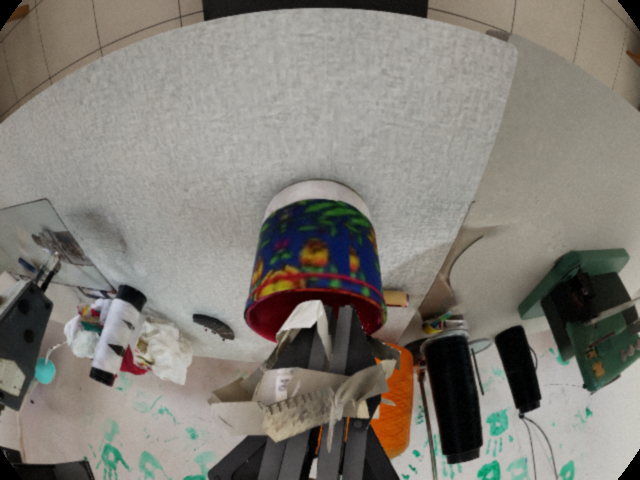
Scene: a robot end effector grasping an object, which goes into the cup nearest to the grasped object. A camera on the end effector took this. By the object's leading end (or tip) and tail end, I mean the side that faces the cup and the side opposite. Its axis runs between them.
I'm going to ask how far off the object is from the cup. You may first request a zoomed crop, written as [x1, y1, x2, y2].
[160, 100, 500, 440]
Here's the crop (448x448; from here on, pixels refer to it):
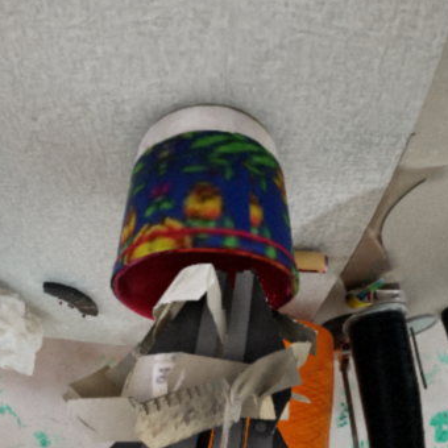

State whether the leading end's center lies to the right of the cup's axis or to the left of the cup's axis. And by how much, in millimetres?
Right, 8 mm

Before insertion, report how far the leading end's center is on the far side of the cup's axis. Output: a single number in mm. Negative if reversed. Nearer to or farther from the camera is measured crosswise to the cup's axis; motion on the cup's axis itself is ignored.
-13

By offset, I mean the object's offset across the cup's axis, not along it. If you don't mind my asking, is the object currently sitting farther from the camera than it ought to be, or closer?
closer

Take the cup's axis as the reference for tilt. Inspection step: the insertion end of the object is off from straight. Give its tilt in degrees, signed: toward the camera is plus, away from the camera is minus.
-6°

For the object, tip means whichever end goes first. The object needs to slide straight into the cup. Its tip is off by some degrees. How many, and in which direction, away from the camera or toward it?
6 degrees, away from the camera.

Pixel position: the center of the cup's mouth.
(204, 295)

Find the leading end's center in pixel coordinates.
(225, 317)

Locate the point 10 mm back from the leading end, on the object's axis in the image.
(225, 341)

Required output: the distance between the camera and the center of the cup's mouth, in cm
15.2 cm

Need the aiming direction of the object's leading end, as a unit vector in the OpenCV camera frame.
[0.02, -0.65, 0.76]

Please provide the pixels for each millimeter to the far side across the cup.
1.0

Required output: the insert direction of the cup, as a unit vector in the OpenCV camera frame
[0.00, -0.72, 0.69]

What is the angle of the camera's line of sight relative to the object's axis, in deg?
63°

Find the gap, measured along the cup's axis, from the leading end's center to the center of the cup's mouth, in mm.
16 mm

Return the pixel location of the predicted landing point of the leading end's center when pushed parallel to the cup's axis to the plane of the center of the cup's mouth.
(224, 280)

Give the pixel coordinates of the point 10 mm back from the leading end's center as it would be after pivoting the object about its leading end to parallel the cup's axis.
(225, 342)
